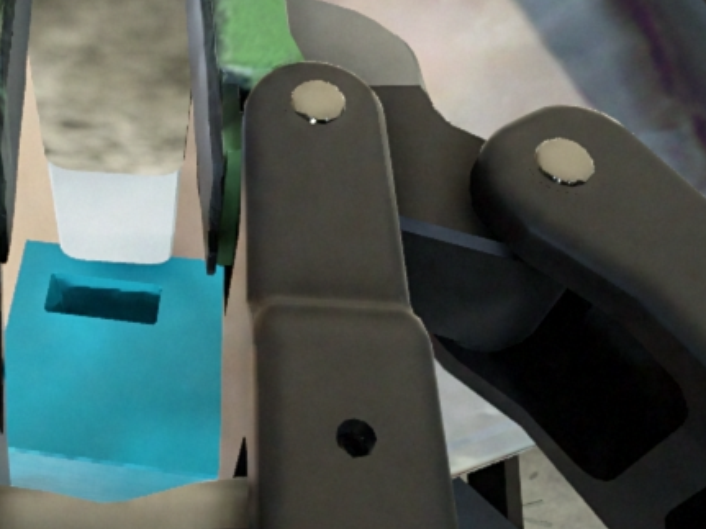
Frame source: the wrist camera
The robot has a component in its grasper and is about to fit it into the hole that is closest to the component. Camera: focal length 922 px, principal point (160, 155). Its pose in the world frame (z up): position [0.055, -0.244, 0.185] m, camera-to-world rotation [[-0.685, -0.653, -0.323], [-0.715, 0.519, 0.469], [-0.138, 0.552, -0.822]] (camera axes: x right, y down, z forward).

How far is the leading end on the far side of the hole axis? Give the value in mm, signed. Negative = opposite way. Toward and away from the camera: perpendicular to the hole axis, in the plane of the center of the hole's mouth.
9.4
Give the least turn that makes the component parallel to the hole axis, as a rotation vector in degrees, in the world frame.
[-1, 2, 3]
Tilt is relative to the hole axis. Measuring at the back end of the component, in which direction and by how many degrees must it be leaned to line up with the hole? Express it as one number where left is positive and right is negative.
+3°
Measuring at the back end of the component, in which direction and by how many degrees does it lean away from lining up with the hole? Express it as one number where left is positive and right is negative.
-3°
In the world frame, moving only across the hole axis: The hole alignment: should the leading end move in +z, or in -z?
+z
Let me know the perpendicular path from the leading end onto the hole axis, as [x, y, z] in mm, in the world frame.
[-2.0, 4.5, 9.5]
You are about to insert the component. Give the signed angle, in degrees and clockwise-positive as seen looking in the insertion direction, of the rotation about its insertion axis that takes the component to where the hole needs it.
+5°
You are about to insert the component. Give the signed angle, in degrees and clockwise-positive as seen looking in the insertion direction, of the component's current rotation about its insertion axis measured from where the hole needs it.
-5°
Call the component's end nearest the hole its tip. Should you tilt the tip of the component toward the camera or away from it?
toward
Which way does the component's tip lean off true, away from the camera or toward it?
Away
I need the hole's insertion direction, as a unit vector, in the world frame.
[-0.63, 0.64, -0.44]
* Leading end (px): (117, 245)
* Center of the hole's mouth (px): (103, 298)
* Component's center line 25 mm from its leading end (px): (116, 191)
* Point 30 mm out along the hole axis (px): (88, 237)
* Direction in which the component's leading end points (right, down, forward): [-0.03, 0.49, 0.87]
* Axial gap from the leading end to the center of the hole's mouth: 4.3 mm
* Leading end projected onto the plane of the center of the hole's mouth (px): (119, 253)
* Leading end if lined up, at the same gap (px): (101, 290)
